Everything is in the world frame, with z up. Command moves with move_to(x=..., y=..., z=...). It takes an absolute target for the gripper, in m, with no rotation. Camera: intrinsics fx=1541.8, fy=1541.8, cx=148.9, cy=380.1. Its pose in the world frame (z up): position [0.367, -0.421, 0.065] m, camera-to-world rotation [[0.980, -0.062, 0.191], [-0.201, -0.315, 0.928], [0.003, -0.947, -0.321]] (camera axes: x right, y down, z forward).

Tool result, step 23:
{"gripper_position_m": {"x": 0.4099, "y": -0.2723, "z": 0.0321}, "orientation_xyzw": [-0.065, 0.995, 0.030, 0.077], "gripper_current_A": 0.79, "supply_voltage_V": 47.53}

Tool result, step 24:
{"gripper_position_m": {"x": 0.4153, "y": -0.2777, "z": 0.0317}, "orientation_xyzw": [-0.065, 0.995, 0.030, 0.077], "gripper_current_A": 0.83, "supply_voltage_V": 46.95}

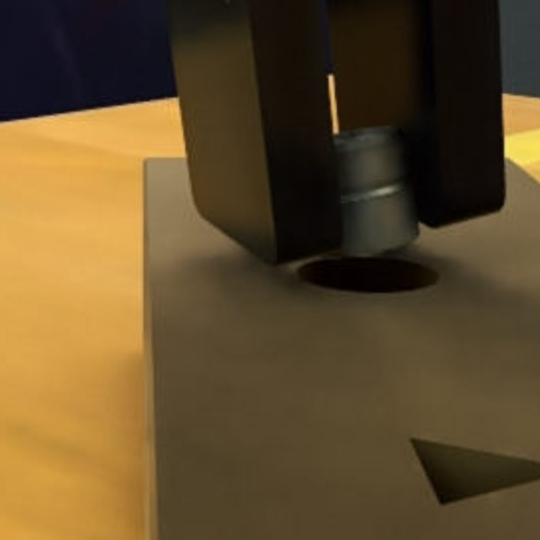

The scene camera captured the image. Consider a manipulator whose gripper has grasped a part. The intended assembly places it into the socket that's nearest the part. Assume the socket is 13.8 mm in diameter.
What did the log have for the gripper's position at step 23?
{"x": 0.4099, "y": -0.2723, "z": 0.0321}

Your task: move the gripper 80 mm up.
move_to(x=0.4153, y=-0.2777, z=0.1117)

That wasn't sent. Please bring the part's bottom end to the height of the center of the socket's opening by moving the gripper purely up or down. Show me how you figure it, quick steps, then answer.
Now at {"x": 0.4153, "y": -0.2777, "z": 0.0317}
Move by {"x": 0.0000, "y": 0.0000, "z": -0.0028}
x: 0.4153 + 0.0000 = 0.4153
y: -0.2777 + 0.0000 = -0.2777
z: 0.0317 - 0.0028 = 0.0289
Answer: move_to(x=0.4153, y=-0.2777, z=0.0289)
